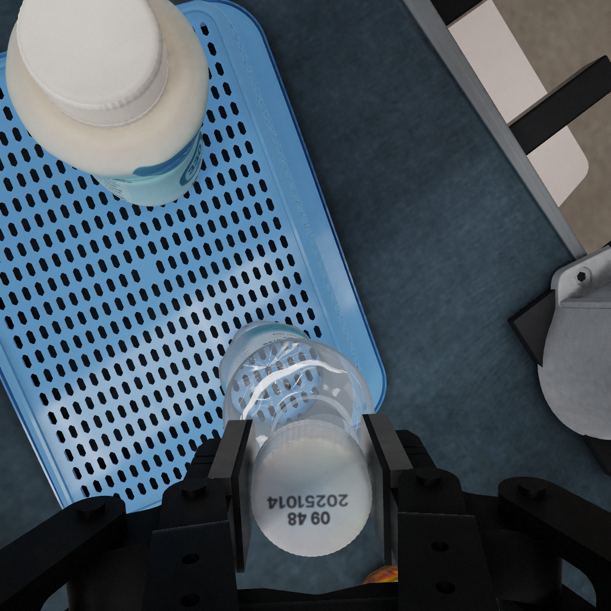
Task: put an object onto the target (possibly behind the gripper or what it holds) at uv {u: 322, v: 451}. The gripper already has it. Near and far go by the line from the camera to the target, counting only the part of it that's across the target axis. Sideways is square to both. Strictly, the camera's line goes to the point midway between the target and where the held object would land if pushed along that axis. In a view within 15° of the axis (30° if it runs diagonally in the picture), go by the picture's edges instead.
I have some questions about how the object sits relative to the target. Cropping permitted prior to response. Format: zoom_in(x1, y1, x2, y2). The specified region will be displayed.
zoom_in(170, 360, 390, 580)
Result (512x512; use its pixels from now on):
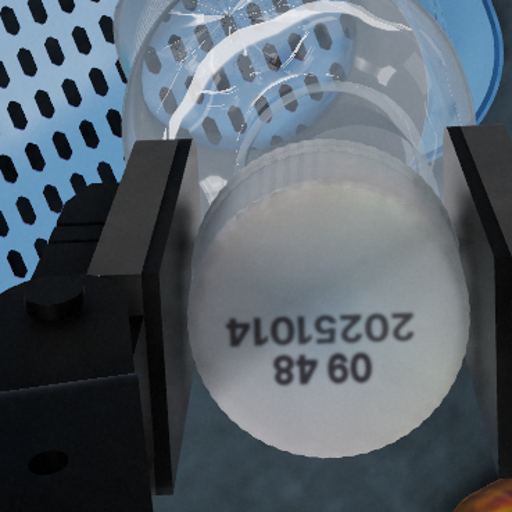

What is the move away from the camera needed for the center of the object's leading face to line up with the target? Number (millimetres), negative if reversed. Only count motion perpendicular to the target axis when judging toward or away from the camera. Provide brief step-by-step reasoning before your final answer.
Leading end at (326, 272), target at (353, 213)
Gap along the axis ≈ 33.2 mm
Pushed straight on, it lands at (282, 184)
Its miss has a component of 62.2 px towards the camera
Scale that way ≈ 6.94 px/mm
Offset = 62.2 / 6.94 = 9.0 mm
So: 9.0

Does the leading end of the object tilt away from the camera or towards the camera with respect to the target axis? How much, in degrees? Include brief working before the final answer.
Leading end at (326, 272)
10 mm back along its center line: (328, 305)
If it were straight, that would be at (344, 307)
The difference has a component of 9.8 px towards the camera
At about 9.03 px/mm, that's 9.8 / 9.03 = 1.1 mm
Its tail end leans asin(1.1 / 10) = 6° that way, so its leading end points away from the camera
So: away, 6°

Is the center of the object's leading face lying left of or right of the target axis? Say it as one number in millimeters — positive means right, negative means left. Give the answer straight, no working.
-6.5
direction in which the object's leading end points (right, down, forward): [0.00, -0.04, 1.00]
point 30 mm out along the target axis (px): (406, 296)
